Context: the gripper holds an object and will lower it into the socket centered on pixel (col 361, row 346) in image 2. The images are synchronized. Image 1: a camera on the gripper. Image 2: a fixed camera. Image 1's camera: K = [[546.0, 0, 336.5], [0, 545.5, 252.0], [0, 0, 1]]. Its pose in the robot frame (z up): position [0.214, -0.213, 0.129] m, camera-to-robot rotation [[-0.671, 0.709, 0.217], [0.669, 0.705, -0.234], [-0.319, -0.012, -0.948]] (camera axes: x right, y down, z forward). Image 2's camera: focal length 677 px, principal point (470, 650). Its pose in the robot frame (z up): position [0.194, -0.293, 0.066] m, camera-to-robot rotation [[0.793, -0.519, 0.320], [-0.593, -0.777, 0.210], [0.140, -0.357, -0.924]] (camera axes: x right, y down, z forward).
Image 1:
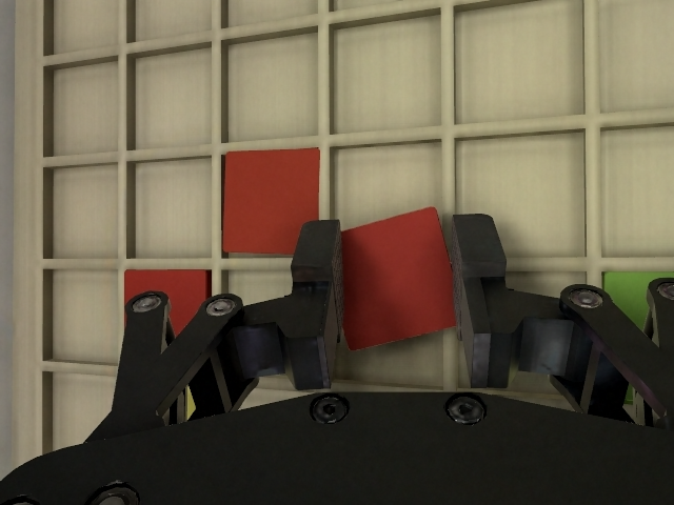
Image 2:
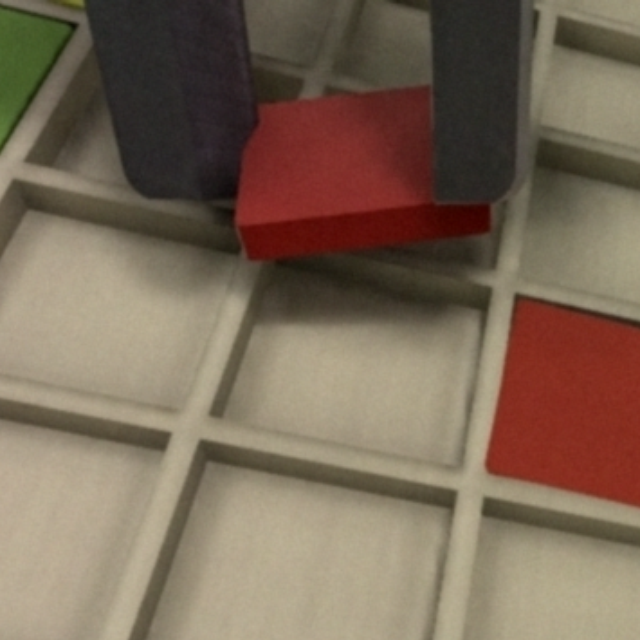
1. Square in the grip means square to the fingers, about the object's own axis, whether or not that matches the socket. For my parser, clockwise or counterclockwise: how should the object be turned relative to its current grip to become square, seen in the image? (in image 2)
clockwise
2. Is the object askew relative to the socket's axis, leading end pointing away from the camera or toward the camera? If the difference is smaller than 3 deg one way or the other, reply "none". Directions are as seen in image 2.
toward
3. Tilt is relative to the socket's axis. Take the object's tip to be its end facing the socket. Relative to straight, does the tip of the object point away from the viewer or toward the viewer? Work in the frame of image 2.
toward
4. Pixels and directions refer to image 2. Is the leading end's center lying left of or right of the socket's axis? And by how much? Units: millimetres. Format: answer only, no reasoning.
0.6 mm right
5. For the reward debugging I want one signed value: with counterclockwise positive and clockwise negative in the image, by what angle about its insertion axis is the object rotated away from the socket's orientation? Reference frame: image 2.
14°
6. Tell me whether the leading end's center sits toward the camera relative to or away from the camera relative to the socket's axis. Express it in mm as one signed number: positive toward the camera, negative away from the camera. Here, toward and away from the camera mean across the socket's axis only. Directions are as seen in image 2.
-17.9
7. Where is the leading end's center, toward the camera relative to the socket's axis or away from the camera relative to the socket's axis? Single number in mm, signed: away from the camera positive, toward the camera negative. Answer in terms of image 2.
+17.9
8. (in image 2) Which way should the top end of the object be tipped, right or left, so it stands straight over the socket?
It should be tipped right.
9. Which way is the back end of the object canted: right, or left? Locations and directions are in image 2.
It's canted left.
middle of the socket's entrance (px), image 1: (384, 200)
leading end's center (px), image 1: (391, 278)
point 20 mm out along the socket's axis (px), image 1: (359, 189)
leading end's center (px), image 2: (365, 184)
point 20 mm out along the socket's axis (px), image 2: (359, 162)
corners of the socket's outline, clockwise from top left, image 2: (270, 236), (493, 286), (463, 468), (206, 416)
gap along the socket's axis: 5.7 mm
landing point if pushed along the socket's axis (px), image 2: (365, 231)
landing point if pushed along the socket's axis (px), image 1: (397, 277)
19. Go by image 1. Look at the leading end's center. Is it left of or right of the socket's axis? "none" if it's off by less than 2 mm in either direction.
right
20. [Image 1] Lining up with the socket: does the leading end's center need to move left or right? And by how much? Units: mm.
3.0 mm left
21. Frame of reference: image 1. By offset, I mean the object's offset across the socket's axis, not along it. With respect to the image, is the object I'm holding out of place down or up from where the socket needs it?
down
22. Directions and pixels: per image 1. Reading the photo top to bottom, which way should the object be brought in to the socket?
Toward the top
